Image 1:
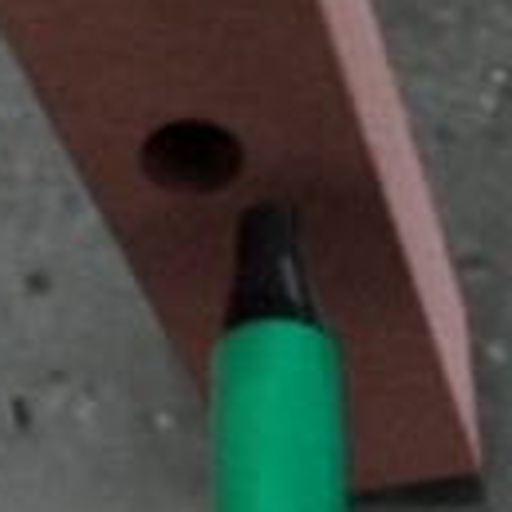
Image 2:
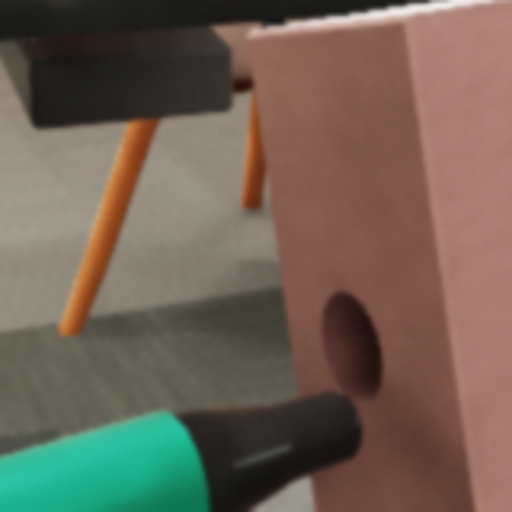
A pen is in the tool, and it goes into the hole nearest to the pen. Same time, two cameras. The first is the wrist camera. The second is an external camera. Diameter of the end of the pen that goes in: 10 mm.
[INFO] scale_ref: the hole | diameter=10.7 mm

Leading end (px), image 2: (347,422)
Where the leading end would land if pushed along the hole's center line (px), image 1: (267,178)
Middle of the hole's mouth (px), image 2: (351,347)
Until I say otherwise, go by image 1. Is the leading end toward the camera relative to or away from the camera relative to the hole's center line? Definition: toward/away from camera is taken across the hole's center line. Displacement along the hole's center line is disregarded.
Away
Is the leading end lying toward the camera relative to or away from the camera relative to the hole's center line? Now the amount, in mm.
Away, 2.9 mm
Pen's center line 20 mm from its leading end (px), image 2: (151,485)
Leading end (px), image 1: (268,217)
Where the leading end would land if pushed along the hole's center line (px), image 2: (396,408)
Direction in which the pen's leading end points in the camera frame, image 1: [0.00, -0.83, 0.56]
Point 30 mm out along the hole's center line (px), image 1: (186,398)
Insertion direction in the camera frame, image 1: [0.01, -0.82, 0.58]
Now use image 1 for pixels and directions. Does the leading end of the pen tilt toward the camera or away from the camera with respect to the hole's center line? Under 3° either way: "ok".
ok
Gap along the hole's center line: 5.4 mm
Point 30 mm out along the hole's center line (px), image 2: (61,426)
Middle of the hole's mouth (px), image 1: (191,158)
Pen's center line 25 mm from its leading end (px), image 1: (274,423)
